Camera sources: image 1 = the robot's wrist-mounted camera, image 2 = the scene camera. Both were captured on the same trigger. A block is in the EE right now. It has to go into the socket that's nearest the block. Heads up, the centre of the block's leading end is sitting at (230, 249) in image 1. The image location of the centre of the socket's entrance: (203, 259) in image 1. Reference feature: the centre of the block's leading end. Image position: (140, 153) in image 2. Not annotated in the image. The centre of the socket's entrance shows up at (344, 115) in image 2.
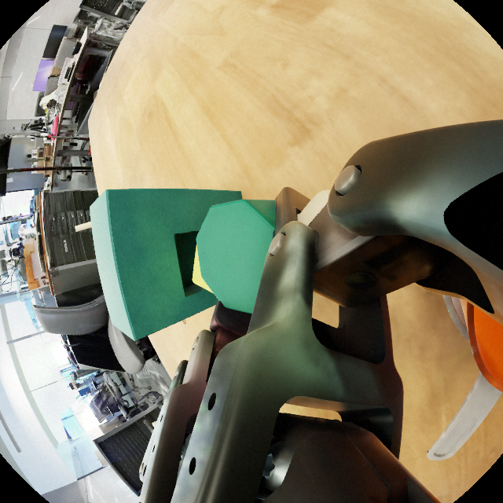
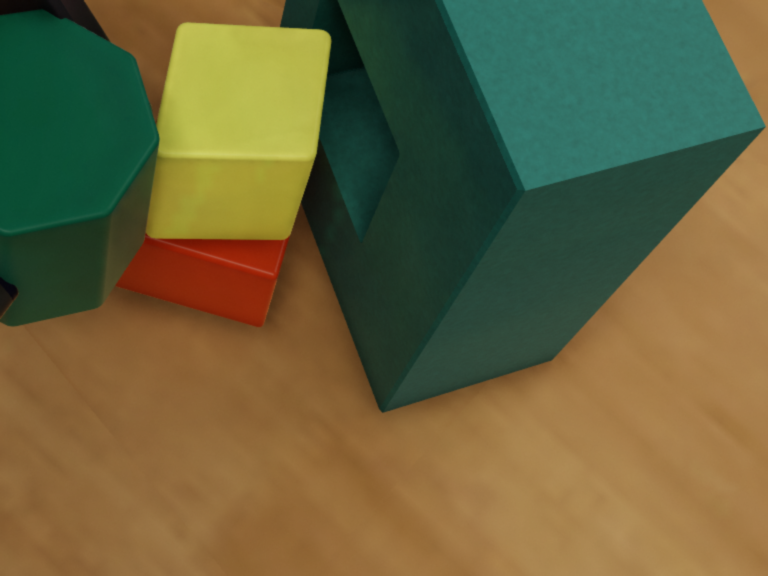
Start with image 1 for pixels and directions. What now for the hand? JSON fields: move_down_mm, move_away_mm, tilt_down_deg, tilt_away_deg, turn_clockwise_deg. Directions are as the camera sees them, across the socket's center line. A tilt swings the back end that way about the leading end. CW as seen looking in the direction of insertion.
{"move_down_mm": 4.6, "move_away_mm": 20.4, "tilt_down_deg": -2, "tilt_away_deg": 2, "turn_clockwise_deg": 0}
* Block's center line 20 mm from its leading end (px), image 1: (267, 249)
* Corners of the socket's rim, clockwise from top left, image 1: (173, 233), (220, 227), (228, 280), (185, 297)
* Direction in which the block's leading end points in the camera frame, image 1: [-0.78, 0.00, 0.63]
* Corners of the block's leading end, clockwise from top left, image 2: (133, 45), (164, 146), (147, 248), (121, 158)
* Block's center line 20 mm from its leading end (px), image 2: (20, 175)
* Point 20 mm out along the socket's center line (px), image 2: (245, 138)
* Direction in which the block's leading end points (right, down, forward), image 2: [0.92, -0.21, 0.32]
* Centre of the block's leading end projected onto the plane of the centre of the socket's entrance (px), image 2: (377, 98)
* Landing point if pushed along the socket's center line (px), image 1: (177, 253)
